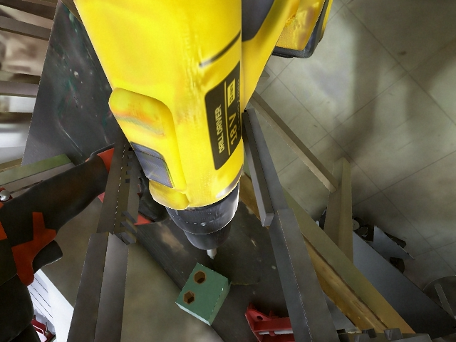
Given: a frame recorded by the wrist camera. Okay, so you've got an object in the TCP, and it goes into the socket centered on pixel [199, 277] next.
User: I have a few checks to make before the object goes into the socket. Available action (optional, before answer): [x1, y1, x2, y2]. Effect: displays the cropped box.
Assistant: [160, 230, 260, 330]
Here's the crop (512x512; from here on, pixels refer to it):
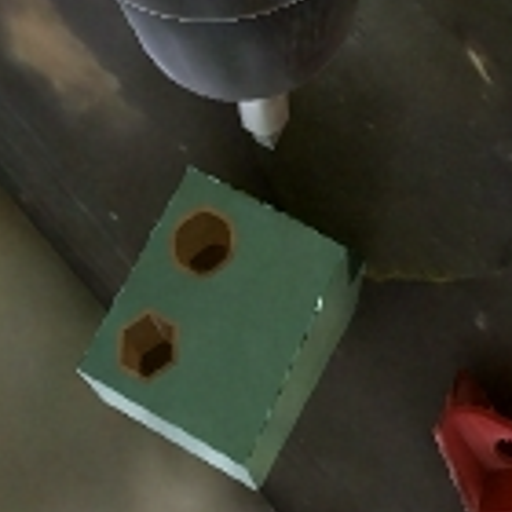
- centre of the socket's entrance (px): [202, 241]
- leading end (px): [271, 145]
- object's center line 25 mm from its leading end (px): [262, 100]
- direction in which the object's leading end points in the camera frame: [0.02, 0.63, 0.78]
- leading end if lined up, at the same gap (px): [173, 163]
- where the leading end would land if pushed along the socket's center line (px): [285, 226]
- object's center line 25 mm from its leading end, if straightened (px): [263, 101]

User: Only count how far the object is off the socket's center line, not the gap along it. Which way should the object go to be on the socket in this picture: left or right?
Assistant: left

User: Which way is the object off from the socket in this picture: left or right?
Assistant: right

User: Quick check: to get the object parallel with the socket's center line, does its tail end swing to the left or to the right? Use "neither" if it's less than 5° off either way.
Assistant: neither
